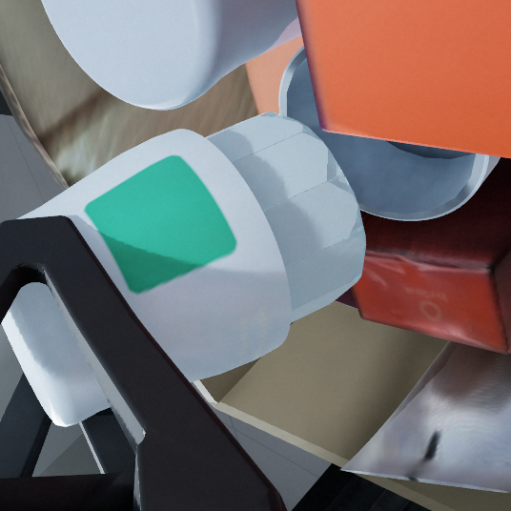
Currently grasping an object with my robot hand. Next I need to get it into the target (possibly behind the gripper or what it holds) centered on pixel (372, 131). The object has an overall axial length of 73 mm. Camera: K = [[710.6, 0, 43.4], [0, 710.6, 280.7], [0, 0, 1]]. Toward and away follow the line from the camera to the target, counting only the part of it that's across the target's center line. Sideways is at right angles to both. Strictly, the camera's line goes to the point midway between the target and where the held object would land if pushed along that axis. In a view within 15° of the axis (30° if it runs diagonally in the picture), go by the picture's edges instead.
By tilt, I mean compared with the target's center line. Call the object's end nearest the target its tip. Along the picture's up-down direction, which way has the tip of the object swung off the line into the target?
Downward
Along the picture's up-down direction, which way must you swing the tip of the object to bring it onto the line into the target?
Upward
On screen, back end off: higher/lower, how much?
Higher, 18°
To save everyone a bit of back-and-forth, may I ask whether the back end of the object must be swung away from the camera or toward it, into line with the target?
Toward
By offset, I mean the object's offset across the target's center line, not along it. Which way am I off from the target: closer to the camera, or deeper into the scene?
Deeper into the scene.
